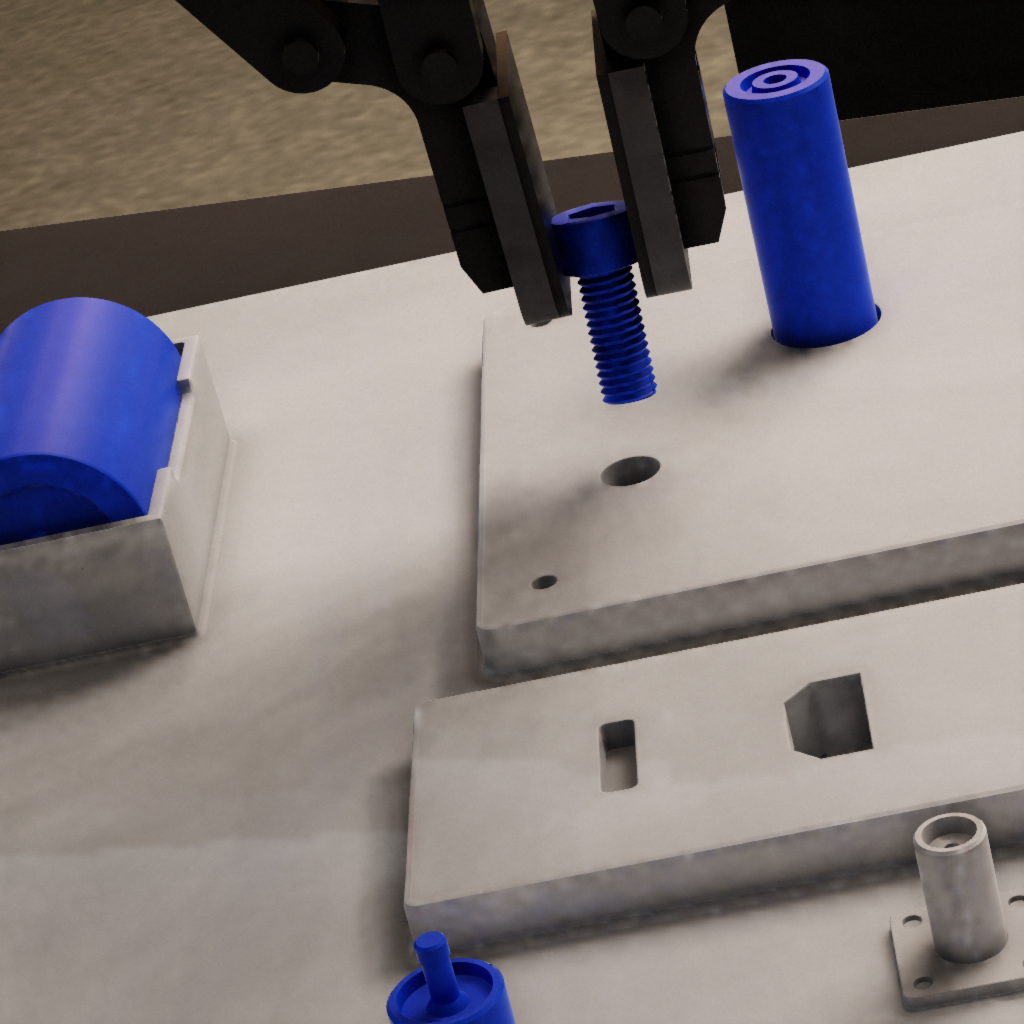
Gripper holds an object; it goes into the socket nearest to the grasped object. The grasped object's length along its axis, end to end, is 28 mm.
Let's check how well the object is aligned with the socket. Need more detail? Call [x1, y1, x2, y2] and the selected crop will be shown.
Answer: [460, 230, 830, 600]
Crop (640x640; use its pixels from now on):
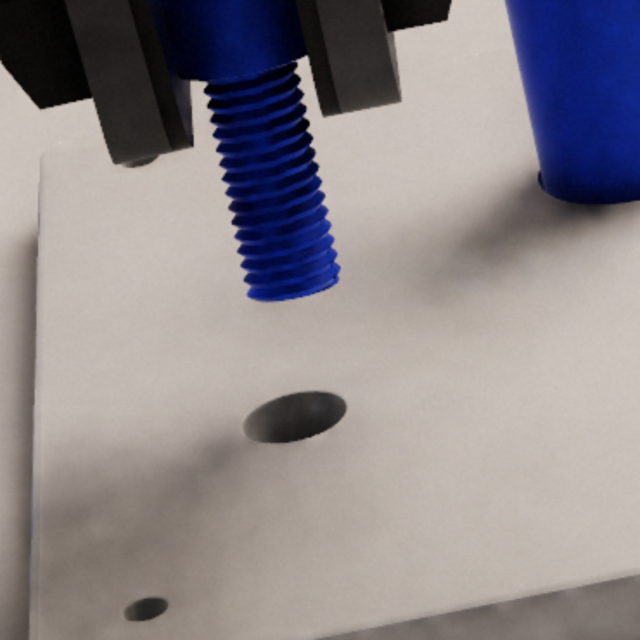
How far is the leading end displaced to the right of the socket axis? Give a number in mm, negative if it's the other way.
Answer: 3
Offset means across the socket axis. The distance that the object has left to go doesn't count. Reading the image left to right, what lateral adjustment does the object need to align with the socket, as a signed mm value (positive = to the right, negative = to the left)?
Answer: -3 mm
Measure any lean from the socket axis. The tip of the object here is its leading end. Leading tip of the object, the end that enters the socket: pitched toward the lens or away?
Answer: Toward the lens
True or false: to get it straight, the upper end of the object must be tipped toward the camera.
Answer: True
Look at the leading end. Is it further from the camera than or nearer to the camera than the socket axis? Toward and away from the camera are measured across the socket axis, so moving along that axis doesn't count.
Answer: further
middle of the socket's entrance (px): [293, 416]
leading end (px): [295, 288]
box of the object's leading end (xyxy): [246, 273, 343, 303]
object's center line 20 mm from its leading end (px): [247, 61]
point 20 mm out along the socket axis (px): [244, 206]
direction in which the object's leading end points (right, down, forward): [0.21, 0.94, 0.27]
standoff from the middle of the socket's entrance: 10 mm
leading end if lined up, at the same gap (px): [268, 307]
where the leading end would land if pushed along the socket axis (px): [320, 397]
